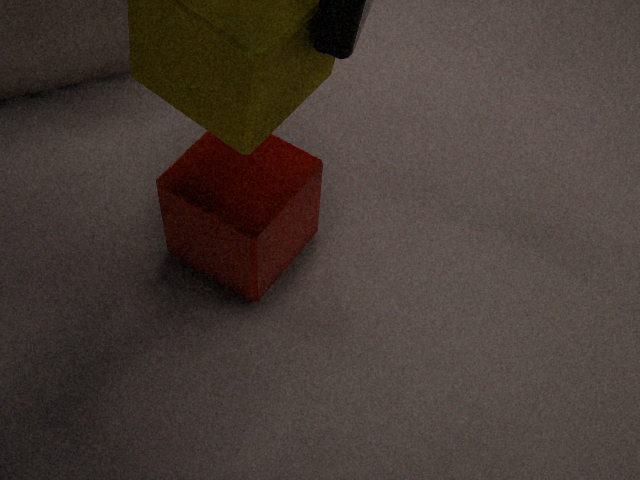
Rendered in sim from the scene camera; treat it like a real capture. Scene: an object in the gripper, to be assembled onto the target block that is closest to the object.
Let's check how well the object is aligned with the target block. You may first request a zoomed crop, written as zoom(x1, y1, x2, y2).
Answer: zoom(20, 0, 390, 370)
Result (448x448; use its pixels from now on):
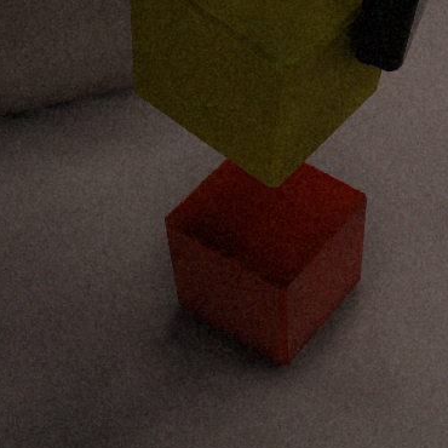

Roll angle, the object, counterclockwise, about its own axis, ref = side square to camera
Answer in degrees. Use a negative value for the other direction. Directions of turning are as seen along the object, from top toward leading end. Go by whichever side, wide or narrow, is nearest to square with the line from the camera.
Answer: -34

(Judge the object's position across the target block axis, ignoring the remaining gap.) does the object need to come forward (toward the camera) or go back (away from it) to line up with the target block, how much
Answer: back, 2 mm

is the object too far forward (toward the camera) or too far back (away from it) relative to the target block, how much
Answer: too far forward, 2 mm

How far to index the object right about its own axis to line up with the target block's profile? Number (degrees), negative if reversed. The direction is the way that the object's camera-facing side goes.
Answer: 2

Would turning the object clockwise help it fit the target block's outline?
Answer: No.

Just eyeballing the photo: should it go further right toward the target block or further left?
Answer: It should go further right.

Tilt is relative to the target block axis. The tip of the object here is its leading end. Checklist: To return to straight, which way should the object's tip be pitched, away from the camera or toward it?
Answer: The tip should be pitched 6° toward the camera.

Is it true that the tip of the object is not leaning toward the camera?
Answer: Yes

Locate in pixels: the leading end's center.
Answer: x=258, y=90

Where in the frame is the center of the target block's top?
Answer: x=267, y=205

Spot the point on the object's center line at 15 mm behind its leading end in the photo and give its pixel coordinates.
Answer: x=265, y=26

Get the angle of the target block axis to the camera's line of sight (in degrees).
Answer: 41 degrees

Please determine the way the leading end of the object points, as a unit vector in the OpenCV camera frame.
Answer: [-0.16, 0.50, 0.85]

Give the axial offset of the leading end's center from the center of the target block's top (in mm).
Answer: 32 mm

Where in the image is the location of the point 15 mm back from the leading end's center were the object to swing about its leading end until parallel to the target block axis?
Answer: x=254, y=19

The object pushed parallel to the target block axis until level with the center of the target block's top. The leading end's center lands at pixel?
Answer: x=263, y=214
